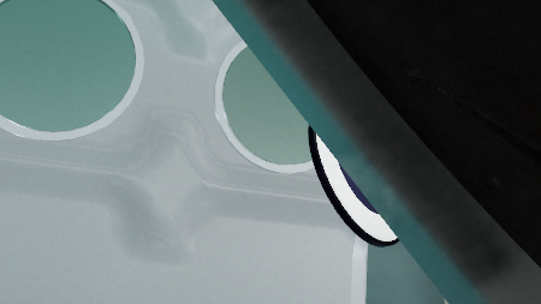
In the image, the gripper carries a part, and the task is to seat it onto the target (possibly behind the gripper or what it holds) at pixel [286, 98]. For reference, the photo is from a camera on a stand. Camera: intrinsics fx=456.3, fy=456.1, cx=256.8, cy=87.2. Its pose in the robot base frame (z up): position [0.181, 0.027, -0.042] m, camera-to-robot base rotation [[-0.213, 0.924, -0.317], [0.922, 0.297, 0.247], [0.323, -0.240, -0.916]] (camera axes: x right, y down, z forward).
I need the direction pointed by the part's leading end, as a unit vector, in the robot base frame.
[0.43, -0.39, -0.82]

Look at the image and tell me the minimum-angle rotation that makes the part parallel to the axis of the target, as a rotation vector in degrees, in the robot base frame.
[24, 26, 0]

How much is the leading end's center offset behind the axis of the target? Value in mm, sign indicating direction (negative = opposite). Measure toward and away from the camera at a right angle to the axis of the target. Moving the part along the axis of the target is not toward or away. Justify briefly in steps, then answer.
Leading end at (356, 171), target at (286, 98)
Gap along the axis ≈ 14.8 mm
Pushed straight on, it lands at (332, 174)
Its miss has a component of 18.4 px away from the viewer
Scale that way ≈ 2.81 px/mm
Offset = 18.4 / 2.81 = 6.5 mm
Answer: 6.5

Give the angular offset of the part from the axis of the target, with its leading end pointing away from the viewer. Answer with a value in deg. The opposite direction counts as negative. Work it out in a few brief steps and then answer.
Leading end at (356, 171)
10 mm back along its center line: (386, 157)
If it were straight, that would be at (376, 168)
The difference has a component of 17.3 px away from the viewer
At about 3.12 px/mm, that's 17.3 / 3.12 = 5.5 mm
Its back end leans asin(5.5 / 10) = 33° that way, so its leading end points toward the viewer
Answer: -33

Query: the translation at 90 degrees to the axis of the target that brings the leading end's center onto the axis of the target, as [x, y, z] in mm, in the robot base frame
[-19.6, -20.1, 0.0]

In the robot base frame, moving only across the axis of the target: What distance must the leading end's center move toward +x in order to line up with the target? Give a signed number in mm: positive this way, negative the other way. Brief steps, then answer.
Move toward the bottom of the picture ≈ -27.3 mm, along [0.85, 0.53, 0.00]
Move away from the viewer ≈ -6.5 mm, along [-0.53, 0.85, 0.00]
x: -27.3 × 0.85 + -6.5 × -0.53 = -19.8 mm
Answer: -19.8

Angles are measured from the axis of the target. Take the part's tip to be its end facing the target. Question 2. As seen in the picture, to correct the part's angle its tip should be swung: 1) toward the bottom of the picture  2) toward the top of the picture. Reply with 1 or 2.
2

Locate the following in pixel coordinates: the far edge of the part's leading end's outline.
(384, 163)

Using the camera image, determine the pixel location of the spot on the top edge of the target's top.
(263, 30)

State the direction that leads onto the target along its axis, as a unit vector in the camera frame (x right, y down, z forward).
[-0.32, 0.24, 0.92]

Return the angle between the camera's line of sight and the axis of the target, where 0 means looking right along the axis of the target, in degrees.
26
